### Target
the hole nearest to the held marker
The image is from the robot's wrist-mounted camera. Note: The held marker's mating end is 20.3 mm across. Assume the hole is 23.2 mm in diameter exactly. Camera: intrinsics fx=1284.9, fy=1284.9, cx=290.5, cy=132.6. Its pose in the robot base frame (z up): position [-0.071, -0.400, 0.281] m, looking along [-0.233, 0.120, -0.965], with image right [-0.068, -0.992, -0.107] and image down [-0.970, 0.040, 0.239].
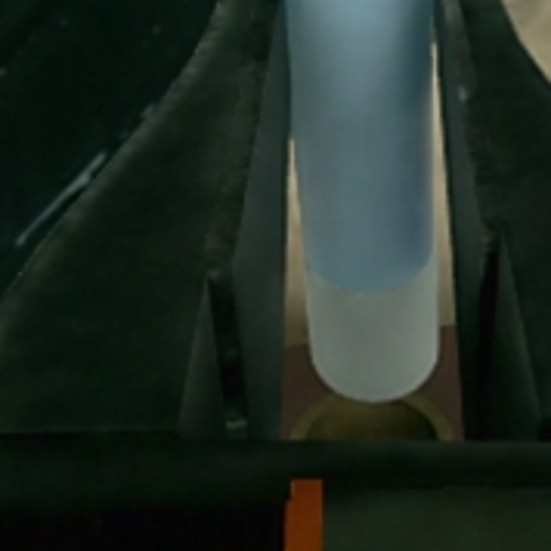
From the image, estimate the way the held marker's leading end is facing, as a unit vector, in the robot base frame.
[-0.90, 0.03, -0.43]

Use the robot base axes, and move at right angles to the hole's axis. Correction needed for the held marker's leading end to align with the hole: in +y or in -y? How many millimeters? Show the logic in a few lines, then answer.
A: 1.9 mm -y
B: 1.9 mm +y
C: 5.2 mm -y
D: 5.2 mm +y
Move right ≈ -2.1 mm, along [0.03, -1.00, -0.09]
Move away from the camera ≈ -2.2 mm, along [0.36, 0.09, -0.93]
y: -2.1 × -1.0 + -2.2 × 0.09 = 1.9 mm
Answer: B

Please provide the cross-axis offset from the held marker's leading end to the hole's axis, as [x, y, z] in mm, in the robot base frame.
[-0.9, 1.9, 2.2]

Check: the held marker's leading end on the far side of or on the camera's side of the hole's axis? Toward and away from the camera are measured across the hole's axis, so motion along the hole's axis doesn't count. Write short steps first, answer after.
Leading end at (374, 356), hole at (370, 446)
Gap along the axis ≈ 18.7 mm
Pushed straight in, it lands at (381, 435)
Its miss has a component of 10.0 px away from the camera
Scale that way ≈ 4.49 px/mm
Offset = 10.0 / 4.49 = 2.2 mm
Answer: Far side

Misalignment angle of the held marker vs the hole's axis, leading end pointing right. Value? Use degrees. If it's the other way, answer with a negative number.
-1

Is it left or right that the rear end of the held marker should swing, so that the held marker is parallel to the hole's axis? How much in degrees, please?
Left, 1 deg

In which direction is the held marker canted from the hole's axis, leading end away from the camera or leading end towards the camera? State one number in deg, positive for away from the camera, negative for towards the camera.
+4

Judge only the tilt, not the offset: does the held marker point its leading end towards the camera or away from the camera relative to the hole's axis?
Away
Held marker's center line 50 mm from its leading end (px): (361, 117)
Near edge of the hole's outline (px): (375, 501)
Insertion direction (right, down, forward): [0.10, 0.82, 0.57]
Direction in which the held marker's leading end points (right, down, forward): [0.08, 0.77, 0.63]
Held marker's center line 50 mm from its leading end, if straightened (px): (352, 102)
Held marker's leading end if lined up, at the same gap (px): (362, 367)
